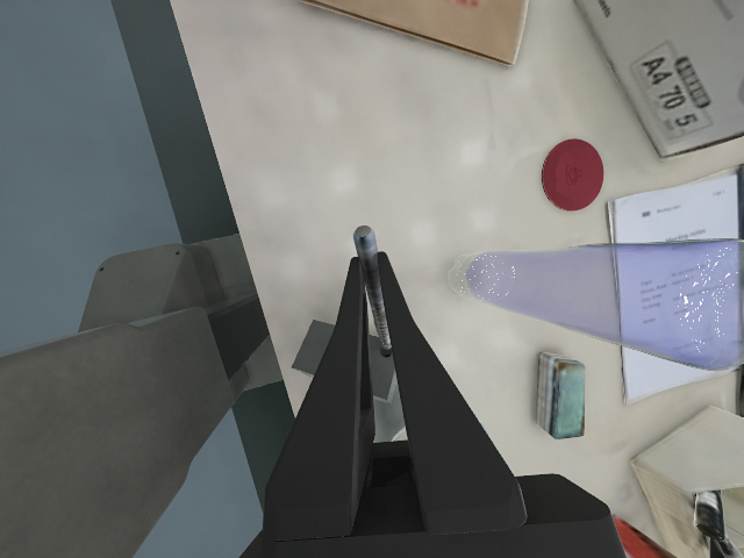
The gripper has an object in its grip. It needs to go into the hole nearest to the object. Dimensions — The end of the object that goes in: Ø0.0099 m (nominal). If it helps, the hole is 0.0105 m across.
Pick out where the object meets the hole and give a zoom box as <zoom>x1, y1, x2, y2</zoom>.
<zoom>340, 290, 460, 410</zoom>
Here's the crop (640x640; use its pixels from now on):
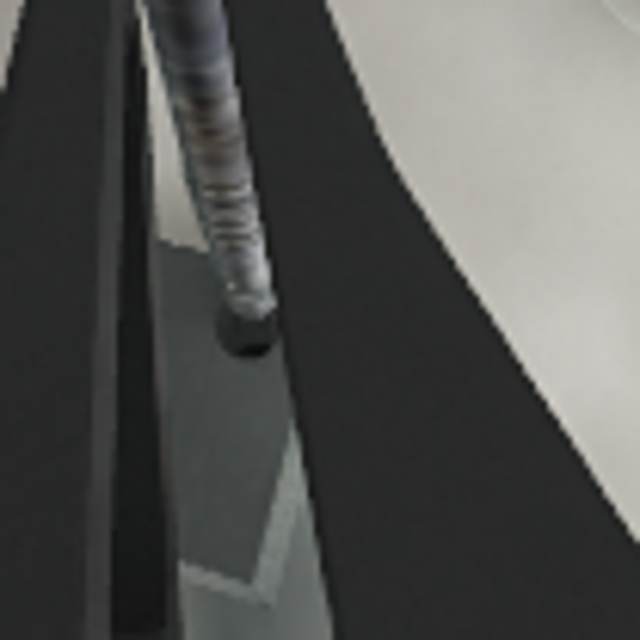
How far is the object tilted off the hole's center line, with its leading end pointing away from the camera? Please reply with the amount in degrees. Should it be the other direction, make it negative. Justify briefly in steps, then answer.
If it were straight, the object would be seen about 17° from end-on
It's seen about 19° from end-on
Its tail end leans 19 - 17 = 2° further from the camera, so its leading end points nearer to the camera
So: -2
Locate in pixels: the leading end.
[252, 292]
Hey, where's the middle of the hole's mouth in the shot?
[247, 326]
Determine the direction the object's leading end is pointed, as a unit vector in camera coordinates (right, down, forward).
[0.12, 0.56, 0.82]
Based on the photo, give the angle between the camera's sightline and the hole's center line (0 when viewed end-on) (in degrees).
15°
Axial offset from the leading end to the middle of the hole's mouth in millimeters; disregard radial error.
Unclear at this size: about 2 to 25 mm. A closer look would help.
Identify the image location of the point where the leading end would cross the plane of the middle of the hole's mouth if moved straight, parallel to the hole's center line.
[257, 313]
